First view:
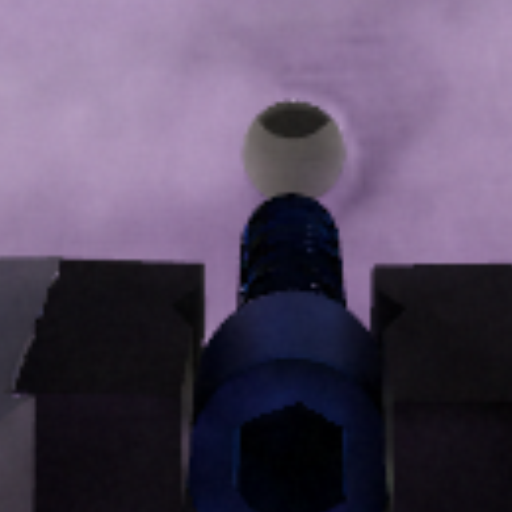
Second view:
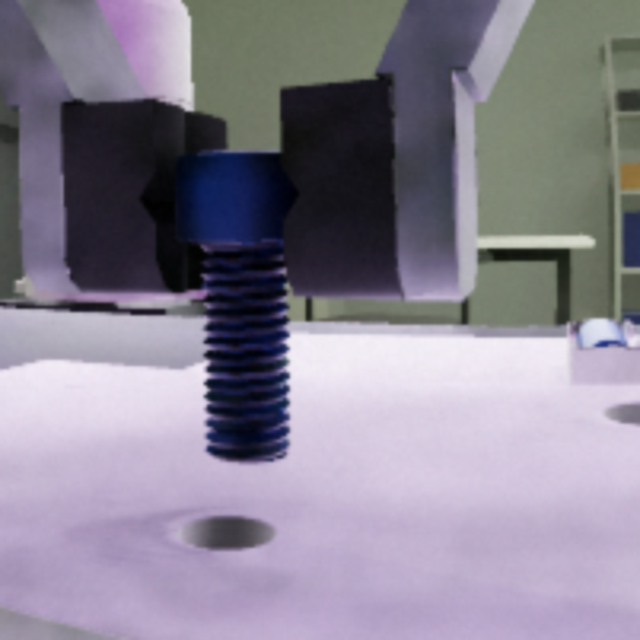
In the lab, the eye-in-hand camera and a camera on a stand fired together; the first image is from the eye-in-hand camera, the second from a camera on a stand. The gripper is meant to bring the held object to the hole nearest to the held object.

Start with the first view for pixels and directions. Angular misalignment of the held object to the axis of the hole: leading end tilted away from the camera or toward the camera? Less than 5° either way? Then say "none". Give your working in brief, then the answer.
If it were straight, the held object would be seen about 27° from end-on
It's seen about 26° from end-on
Its back end leans 27 - 26 = 1° toward the camera, so its leading end points away from the camera
Answer: none
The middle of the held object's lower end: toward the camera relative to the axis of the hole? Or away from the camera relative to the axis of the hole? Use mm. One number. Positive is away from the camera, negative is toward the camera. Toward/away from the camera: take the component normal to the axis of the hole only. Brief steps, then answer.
The first view: leading end at (290, 239), hole at (293, 152)
The second view: leading end at (247, 453), hole at (226, 531)
Let g be the gap along the axis, d the offset away from the first view's camera, and s the offset to the right in the first view
s ≈ -0.3 mm
In the first view it looks 6.6 mm out along the axis: 0.4 g + 0.92 d = 6.6
In the second view it looks 7.5 mm out along the axis: 0.94 g + 0.32 d + 0.12 s = 7.5
Solving: g = 6.5 mm, d = 4.3 mm
Answer: 4.3
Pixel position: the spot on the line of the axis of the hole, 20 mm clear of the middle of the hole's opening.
(295, 274)
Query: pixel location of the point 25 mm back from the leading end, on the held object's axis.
(288, 440)
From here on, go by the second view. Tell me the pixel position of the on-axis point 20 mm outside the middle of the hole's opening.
(228, 317)
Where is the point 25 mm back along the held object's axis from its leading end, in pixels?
(247, 188)
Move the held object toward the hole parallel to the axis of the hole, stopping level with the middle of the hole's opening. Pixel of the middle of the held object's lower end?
(246, 517)
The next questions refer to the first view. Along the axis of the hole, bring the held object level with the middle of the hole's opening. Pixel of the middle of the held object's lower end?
(290, 202)
